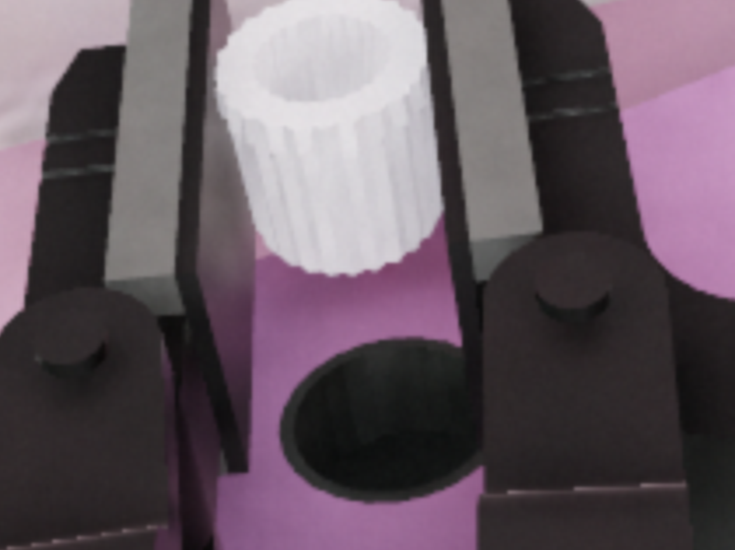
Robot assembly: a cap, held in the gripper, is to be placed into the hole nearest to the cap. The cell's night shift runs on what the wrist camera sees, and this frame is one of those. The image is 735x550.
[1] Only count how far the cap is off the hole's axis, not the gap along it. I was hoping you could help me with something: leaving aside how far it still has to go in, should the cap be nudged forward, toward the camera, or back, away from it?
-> forward

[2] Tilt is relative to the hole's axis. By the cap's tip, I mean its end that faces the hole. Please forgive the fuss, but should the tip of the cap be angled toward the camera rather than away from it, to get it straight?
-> Yes

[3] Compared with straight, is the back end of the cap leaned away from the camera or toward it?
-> Toward the camera

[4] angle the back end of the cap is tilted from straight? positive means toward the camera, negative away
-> +3°
